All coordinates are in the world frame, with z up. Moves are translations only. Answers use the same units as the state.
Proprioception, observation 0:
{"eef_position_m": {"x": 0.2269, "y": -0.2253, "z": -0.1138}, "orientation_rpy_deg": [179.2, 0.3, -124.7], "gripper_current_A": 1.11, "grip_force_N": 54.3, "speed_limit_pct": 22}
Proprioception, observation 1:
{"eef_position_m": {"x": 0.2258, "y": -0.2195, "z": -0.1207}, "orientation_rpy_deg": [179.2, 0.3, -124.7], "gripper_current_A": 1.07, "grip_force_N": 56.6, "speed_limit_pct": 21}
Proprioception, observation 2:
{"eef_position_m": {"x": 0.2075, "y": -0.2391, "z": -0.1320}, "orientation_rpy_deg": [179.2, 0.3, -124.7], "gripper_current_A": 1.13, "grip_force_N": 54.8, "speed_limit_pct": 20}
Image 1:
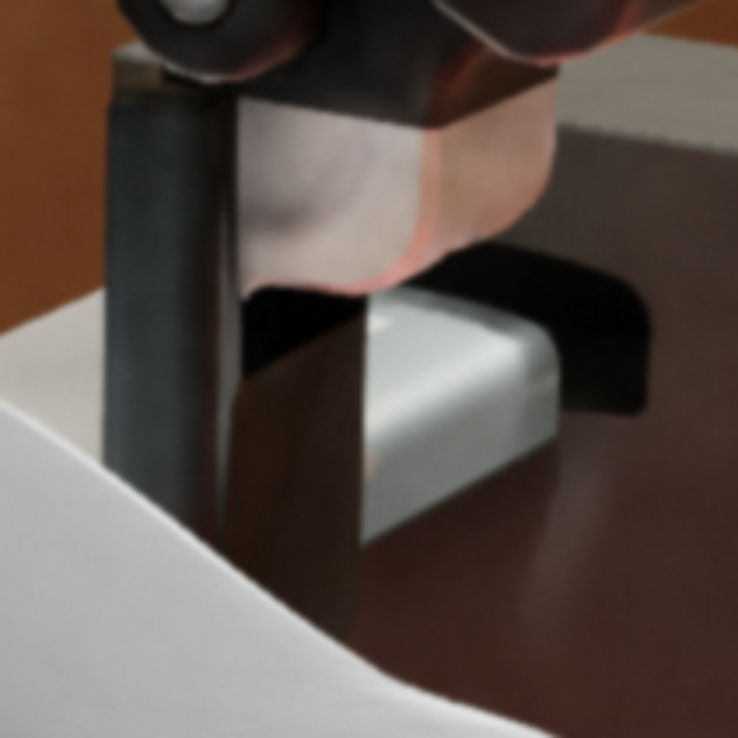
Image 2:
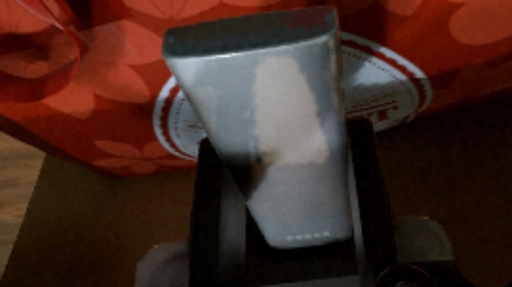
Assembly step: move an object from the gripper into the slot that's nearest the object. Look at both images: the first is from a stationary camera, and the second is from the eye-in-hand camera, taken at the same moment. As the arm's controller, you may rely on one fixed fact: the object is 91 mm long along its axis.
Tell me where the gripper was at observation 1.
{"x": 0.2258, "y": -0.2195, "z": -0.1207}
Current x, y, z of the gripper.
{"x": 0.2075, "y": -0.2391, "z": -0.1320}
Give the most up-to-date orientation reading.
[179.2, 0.3, -124.7]
